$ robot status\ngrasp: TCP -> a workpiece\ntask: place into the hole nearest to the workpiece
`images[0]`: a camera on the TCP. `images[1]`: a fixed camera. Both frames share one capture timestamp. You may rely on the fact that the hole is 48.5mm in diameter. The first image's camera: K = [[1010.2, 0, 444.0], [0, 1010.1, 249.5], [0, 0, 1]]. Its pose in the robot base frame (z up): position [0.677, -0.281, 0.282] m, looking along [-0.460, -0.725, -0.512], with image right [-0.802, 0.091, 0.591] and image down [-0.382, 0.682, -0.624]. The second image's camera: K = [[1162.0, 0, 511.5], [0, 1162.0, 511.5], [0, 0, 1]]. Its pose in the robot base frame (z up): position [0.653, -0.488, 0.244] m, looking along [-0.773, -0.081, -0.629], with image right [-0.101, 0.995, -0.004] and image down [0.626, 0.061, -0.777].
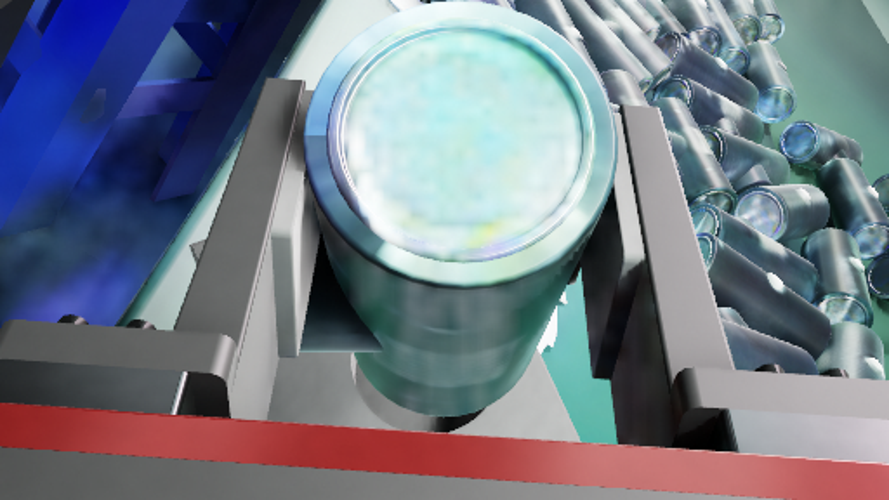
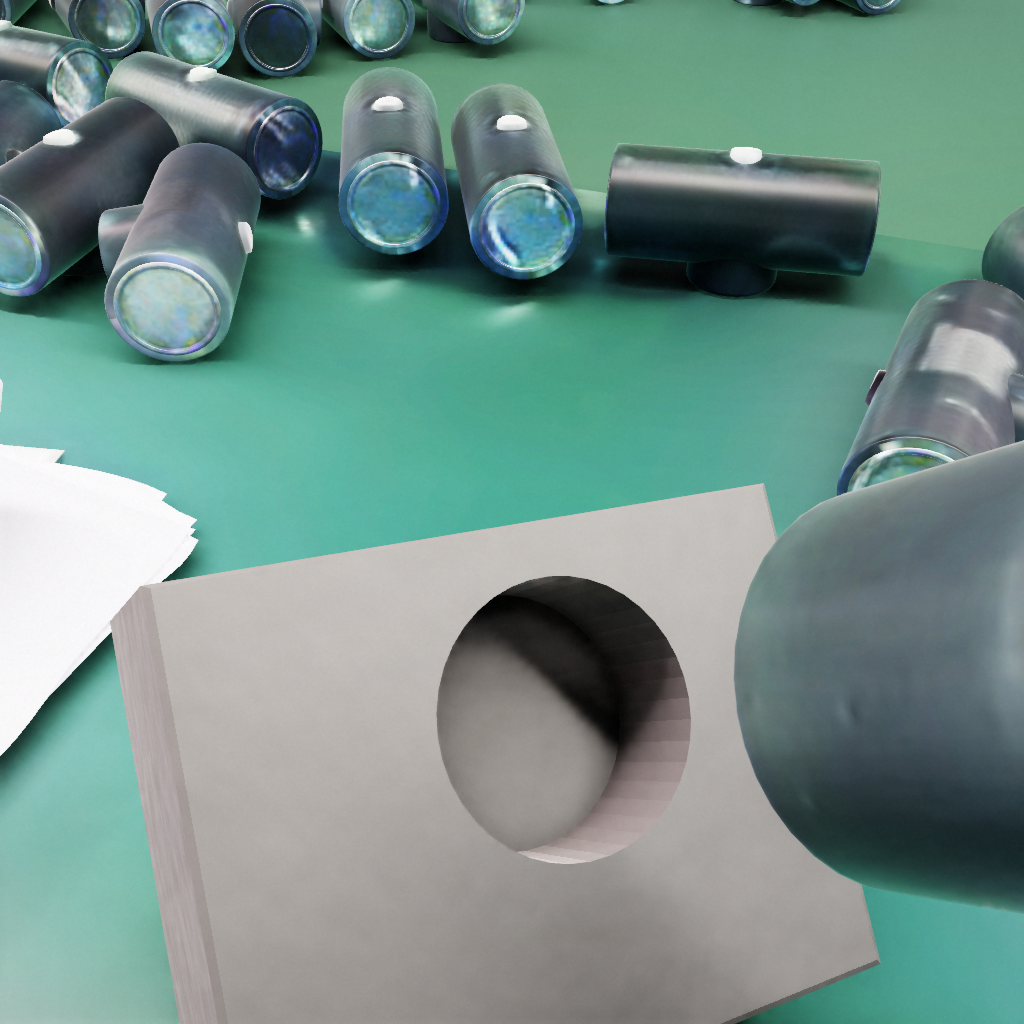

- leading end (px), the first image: [443, 324]
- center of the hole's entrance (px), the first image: [427, 358]
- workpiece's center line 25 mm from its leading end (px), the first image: [446, 295]
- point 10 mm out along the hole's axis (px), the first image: [428, 351]
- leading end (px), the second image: [891, 685]
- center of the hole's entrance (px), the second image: [569, 716]
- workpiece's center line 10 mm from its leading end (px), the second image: [953, 681]
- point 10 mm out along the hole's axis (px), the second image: [597, 714]
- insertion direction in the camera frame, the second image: [-0.40, 0.19, 0.89]
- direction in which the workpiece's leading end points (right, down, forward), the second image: [-0.40, 0.18, 0.90]
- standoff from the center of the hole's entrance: 71 mm
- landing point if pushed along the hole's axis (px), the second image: [610, 709]
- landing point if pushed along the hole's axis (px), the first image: [435, 382]

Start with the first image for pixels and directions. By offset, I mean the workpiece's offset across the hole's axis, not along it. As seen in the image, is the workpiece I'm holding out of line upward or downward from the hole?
downward

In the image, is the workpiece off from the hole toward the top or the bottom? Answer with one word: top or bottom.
bottom

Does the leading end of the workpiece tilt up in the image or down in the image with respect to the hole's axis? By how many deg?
0°

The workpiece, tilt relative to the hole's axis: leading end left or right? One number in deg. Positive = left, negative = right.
-1

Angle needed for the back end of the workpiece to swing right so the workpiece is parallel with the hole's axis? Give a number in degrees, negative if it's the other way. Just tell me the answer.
1

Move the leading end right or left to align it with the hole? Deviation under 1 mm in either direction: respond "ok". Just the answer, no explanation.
left

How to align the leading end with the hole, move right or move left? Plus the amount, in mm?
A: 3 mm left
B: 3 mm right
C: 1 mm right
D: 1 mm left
A
